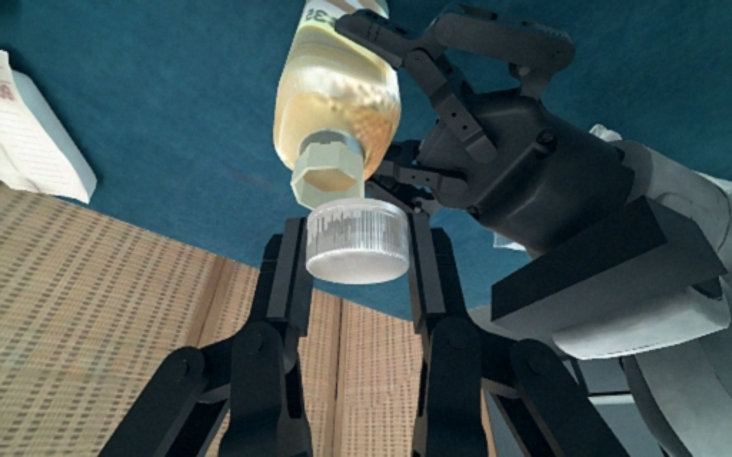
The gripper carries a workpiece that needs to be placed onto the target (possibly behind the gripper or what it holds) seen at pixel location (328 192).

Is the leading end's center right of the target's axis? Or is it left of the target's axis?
Right
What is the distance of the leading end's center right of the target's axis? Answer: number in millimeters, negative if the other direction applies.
12.4
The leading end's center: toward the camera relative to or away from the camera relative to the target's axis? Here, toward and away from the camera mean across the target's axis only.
Toward
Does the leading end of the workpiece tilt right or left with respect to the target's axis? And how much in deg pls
2° left
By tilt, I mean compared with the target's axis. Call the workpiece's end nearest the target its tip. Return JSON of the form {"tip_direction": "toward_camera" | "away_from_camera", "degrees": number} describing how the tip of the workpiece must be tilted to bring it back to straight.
{"tip_direction": "away_from_camera", "degrees": 9}
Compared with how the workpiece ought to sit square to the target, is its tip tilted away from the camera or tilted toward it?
Toward it
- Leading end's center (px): [357, 224]
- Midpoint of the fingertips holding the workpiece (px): [358, 241]
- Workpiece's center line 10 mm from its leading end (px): [357, 249]
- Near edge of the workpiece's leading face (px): [363, 197]
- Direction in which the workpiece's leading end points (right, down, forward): [-0.01, -0.89, 0.45]
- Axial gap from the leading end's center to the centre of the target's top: 19.0 mm
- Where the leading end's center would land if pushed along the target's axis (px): [358, 186]
